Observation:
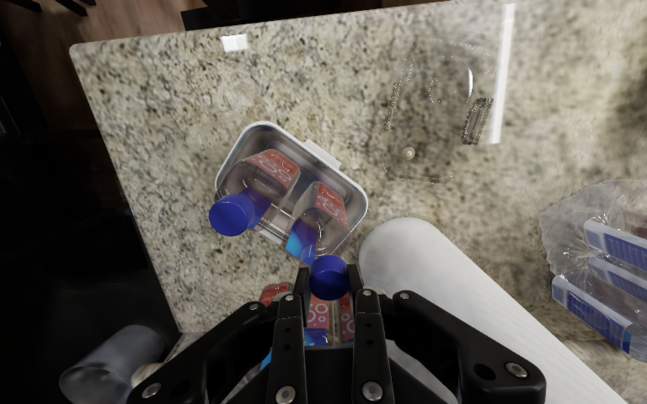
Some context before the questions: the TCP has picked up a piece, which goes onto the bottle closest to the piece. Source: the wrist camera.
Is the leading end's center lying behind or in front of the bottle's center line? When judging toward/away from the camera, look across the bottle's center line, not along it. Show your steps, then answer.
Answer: Leading end at (328, 271), bottle at (313, 270)
Gap along the axis ≈ 5.9 mm
Pushed straight on, it lands at (328, 266)
Its miss has a component of 4.0 px toward the viewer
Scale that way ≈ 1.03 px/mm
Offset = 4.0 / 1.03 = 3.9 mm
Final answer: In front

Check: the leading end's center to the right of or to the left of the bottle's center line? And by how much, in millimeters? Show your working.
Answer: Leading end at (328, 271), bottle at (313, 270)
Gap along the axis ≈ 5.9 mm
Pushed straight on, it lands at (328, 266)
Its miss has a component of 15.0 px to the right
Scale that way ≈ 1.21 px/mm
Offset = 15.0 / 1.21 = 12.4 mm
Final answer: Right, 12.4 mm

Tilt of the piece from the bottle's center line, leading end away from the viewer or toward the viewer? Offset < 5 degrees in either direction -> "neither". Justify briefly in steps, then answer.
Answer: Leading end at (328, 271)
10 mm back along its center line: (329, 279)
If it were straight, that would be at (328, 279)
The difference has a component of 0.7 px away from the viewer
At about 1.1 px/mm, that's 0.7 / 1.1 = 0.6 mm
Its back end leans asin(0.6 / 10) = 3° that way, so its leading end points toward the viewer
Final answer: neither

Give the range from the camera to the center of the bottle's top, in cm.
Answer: 19.2 cm

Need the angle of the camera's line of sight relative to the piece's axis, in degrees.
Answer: 40 degrees
